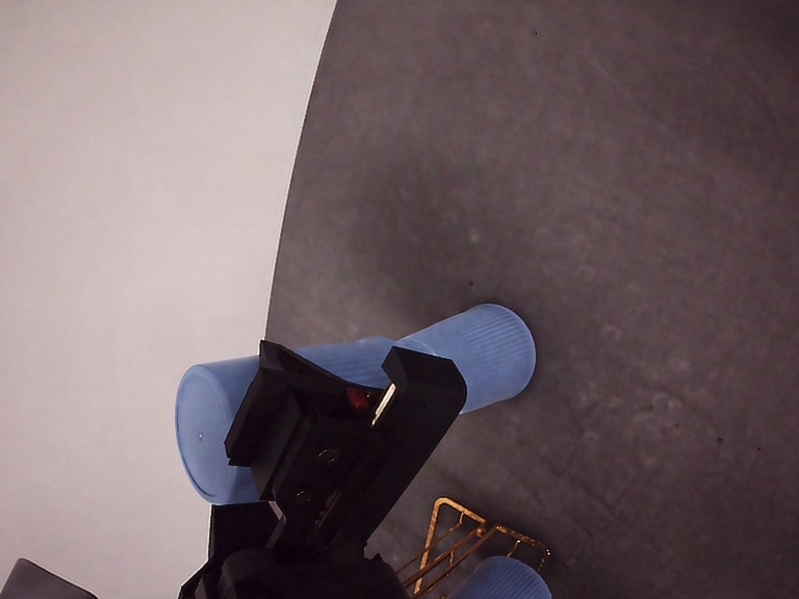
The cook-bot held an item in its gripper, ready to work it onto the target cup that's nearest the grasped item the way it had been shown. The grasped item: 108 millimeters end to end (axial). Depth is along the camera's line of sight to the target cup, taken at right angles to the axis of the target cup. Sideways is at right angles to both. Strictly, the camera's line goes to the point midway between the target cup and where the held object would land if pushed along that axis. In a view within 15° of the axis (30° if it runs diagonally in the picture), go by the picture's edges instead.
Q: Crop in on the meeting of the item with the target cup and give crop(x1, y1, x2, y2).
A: crop(150, 239, 510, 599)
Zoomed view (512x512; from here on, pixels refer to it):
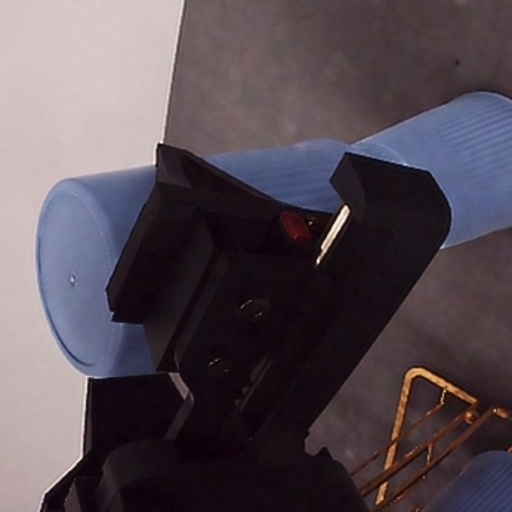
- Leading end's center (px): (321, 243)
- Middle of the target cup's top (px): (371, 204)
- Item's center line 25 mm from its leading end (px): (277, 251)
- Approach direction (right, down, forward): [0.65, -0.07, 0.76]
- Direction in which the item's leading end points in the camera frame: [0.60, 0.09, 0.79]
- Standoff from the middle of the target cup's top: 38.4 mm
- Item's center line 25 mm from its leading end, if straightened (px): (275, 260)
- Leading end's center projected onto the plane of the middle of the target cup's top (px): (381, 220)

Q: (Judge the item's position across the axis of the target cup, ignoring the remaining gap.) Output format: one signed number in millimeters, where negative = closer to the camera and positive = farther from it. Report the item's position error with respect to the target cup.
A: -2.3

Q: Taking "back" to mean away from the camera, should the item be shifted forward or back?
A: back

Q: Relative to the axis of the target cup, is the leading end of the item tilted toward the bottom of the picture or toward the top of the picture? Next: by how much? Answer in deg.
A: 7.1° down

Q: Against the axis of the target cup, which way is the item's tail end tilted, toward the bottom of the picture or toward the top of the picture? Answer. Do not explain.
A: Up

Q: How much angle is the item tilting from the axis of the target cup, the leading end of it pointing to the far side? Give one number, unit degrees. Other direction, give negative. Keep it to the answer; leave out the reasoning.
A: 6.9

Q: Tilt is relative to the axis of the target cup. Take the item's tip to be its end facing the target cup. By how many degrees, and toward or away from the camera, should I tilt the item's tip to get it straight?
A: 6.9 degrees, toward the camera.
